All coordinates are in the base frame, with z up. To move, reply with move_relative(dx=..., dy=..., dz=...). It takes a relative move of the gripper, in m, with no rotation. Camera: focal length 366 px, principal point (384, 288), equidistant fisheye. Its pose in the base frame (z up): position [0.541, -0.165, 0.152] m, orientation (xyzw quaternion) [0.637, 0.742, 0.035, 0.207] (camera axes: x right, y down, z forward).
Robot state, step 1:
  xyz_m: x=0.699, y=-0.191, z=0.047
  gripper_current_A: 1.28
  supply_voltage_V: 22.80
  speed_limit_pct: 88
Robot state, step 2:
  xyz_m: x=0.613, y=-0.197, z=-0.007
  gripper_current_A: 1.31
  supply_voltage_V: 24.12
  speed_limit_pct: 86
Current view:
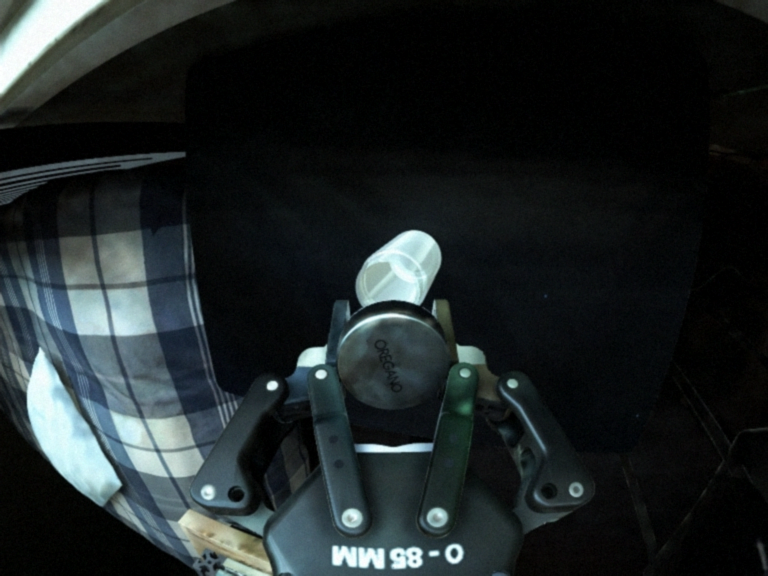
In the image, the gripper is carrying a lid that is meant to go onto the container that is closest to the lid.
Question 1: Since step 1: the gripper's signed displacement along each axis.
x=-0.086, y=-0.006, z=-0.054
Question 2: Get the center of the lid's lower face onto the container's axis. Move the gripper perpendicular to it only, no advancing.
move_relative(dx=0.000, dy=-0.019, dz=0.000)
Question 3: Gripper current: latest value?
1.31 A
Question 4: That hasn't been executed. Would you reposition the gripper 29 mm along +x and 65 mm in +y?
move_relative(dx=0.029, dy=0.065, dz=0.000)
